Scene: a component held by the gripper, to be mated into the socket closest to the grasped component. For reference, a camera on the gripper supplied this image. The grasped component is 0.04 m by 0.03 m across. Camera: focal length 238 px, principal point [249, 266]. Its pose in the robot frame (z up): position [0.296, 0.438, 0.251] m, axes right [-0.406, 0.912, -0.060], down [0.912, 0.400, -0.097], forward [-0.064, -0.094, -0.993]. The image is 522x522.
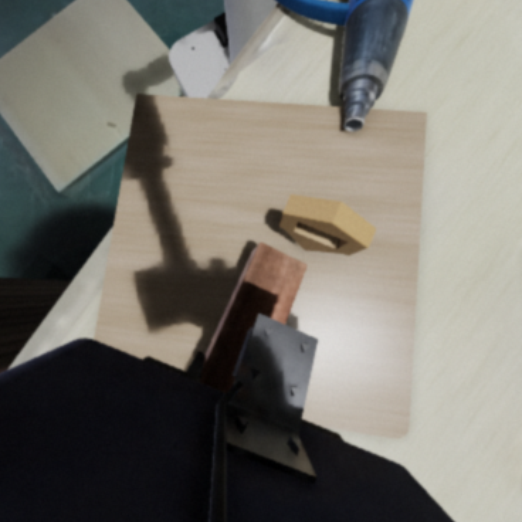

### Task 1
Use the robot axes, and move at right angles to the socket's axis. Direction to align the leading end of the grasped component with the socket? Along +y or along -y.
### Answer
+y
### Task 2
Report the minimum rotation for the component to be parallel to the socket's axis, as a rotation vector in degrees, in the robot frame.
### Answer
[0, 10, -1]
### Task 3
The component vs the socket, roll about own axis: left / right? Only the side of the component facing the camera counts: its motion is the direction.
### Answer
right
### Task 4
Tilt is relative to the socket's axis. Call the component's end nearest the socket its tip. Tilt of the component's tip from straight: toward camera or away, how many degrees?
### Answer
Away, 10°
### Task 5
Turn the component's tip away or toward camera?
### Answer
toward
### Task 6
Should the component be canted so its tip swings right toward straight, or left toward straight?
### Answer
Right
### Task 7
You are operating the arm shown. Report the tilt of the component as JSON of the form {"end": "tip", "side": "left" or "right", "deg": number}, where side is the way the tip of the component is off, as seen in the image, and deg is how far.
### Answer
{"end": "tip", "side": "left", "deg": 2}
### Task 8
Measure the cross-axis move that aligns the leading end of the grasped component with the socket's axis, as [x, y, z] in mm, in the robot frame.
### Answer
[0.0, 23.4, -6.0]
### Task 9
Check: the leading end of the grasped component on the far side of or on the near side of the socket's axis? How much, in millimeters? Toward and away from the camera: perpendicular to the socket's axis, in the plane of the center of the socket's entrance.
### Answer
Hard to tell from this view: probably between 16.0 mm to the near side and 1.0 mm to the far side. A closer look or another angle would help.
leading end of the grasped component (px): [278, 257]
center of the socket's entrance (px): [318, 236]
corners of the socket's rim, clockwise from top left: [298, 221], [348, 242], [336, 249], [293, 231]
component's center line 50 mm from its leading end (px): [253, 315]
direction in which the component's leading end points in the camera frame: [0.40, -0.89, 0.24]
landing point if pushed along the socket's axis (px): [293, 223]
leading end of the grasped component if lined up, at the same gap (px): [304, 269]
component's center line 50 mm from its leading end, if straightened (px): [253, 315]
